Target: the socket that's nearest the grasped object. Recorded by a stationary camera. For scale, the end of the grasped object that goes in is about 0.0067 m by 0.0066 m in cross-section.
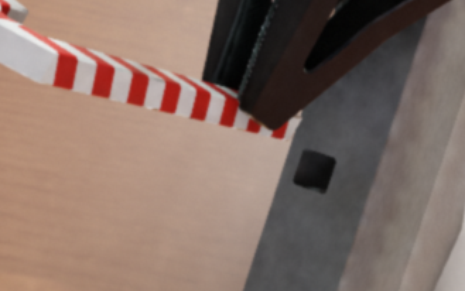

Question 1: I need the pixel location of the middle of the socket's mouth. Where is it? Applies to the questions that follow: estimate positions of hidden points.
(314, 171)

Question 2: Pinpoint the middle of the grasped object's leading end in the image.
(286, 122)

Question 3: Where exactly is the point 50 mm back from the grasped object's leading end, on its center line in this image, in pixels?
(162, 90)

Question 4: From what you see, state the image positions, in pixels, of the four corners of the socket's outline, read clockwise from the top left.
(303, 147), (337, 158), (325, 195), (292, 183)

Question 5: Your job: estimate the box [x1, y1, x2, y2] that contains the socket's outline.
[292, 147, 337, 195]

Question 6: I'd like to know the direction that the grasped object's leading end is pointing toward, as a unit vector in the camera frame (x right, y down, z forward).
[0.44, 0.10, 0.89]

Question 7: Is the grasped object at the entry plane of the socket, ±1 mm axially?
no

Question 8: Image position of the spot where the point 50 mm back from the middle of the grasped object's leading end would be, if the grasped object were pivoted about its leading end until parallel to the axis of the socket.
(184, 94)

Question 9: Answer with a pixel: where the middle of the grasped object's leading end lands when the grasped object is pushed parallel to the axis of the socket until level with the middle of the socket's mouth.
(325, 133)

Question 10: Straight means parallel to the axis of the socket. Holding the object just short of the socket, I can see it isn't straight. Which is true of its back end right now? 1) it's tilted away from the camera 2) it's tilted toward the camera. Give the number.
1

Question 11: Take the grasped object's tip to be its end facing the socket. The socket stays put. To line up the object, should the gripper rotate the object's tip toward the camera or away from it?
Rotate the tip 6° away from the camera.

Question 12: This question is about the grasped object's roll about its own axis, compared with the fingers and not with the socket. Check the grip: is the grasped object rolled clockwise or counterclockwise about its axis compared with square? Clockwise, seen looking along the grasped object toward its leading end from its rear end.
clockwise

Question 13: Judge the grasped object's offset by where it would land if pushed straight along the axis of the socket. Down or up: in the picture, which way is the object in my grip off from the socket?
up

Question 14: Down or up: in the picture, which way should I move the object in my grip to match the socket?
down

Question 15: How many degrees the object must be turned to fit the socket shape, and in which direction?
16° counterclockwise
